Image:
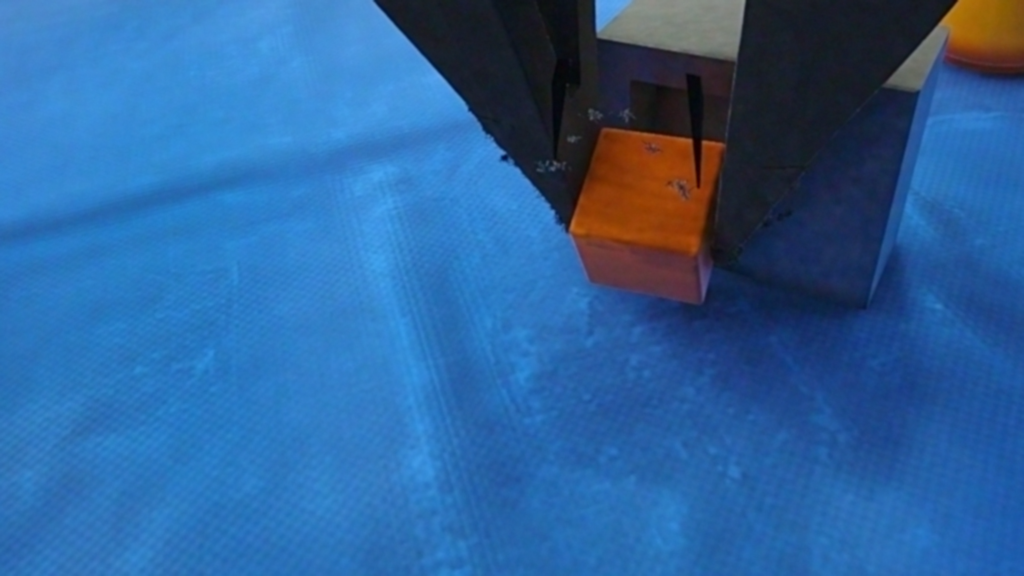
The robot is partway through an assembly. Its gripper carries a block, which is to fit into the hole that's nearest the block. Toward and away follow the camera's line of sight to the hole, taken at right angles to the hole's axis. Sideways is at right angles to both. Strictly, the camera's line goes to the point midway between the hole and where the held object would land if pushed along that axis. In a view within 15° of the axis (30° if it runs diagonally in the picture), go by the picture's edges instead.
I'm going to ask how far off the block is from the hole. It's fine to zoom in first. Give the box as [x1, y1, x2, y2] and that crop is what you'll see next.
[520, 0, 860, 340]
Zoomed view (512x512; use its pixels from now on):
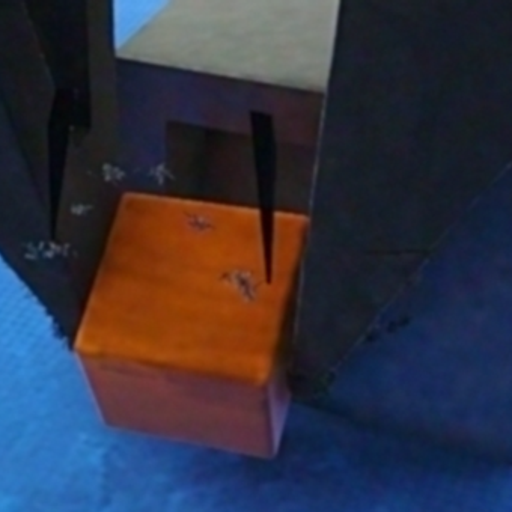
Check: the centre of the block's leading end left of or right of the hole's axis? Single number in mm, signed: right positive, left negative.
0
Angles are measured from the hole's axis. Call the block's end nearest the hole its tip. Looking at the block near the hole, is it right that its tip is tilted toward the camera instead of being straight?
Yes
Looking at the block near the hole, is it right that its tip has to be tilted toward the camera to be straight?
No
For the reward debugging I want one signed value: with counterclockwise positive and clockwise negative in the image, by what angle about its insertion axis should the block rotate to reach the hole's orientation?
3°
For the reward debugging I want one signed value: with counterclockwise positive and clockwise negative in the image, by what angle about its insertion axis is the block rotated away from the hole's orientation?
-3°
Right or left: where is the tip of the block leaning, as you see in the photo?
left
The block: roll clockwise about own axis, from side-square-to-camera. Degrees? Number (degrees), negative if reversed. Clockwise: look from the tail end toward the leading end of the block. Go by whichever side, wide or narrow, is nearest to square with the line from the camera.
-12
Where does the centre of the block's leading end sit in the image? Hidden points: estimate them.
(221, 251)
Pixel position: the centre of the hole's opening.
(249, 218)
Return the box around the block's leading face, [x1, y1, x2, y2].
[122, 189, 313, 308]
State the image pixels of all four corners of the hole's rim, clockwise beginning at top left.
(165, 118), (348, 153), (331, 315), (165, 273)
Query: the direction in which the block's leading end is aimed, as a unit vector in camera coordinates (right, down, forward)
[0.30, -0.90, 0.32]
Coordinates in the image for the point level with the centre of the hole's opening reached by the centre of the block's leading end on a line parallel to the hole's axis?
(248, 217)
